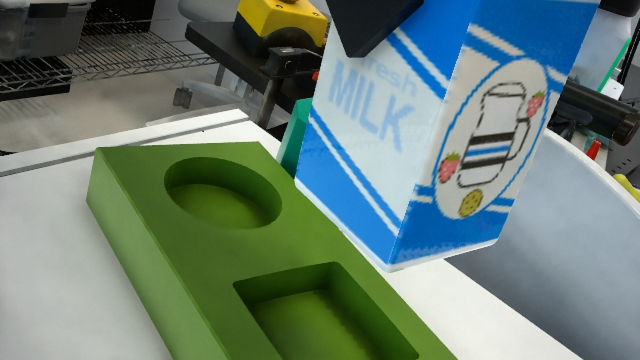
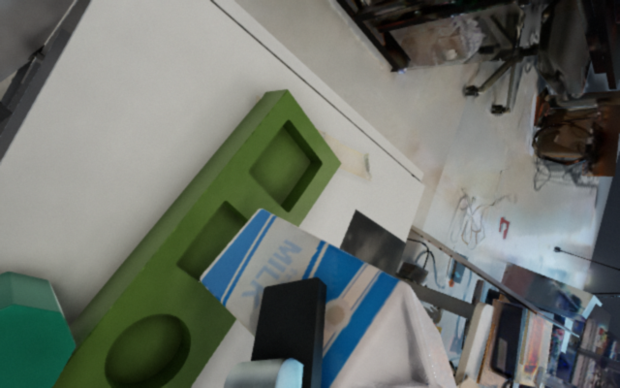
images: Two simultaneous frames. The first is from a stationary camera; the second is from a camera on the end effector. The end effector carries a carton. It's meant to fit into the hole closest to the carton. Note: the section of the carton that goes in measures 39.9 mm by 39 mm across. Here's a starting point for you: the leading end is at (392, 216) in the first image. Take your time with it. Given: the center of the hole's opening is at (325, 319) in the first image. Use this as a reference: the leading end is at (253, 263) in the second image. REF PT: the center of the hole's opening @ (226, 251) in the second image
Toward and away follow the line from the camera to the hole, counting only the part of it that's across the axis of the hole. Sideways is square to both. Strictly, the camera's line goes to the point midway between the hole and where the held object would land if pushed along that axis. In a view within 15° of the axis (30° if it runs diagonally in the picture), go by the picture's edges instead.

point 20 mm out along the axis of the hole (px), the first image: (351, 265)
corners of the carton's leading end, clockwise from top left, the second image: (258, 206), (300, 251), (249, 315), (196, 278)
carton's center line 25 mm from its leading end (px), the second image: (286, 287)
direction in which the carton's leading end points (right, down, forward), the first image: [-0.22, 0.86, 0.47]
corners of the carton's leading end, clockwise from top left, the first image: (291, 186), (397, 170), (496, 246), (385, 277)
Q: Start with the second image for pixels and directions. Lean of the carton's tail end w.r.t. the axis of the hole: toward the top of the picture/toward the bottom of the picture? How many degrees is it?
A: 6 degrees down
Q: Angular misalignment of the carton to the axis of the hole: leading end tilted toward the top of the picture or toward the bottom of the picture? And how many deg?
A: 6 degrees up
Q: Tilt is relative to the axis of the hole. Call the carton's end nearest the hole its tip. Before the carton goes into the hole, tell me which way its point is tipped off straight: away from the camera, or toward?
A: Toward
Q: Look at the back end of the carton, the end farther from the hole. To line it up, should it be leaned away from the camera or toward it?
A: Toward it
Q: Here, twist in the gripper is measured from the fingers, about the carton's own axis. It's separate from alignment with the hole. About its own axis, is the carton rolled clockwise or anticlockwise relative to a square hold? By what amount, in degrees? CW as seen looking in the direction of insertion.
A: 2 degrees clockwise
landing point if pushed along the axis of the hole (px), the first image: (344, 314)
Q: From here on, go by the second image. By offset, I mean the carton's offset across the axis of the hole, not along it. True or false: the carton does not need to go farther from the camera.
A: False
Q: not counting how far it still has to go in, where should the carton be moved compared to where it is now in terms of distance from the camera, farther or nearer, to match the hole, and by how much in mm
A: farther, 6.9 mm
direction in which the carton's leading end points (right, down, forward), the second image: [-0.64, -0.25, 0.72]
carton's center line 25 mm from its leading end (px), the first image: (421, 128)
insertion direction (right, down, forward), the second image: [-0.66, -0.14, 0.74]
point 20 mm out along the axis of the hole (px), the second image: (246, 261)
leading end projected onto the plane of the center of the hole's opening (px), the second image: (217, 244)
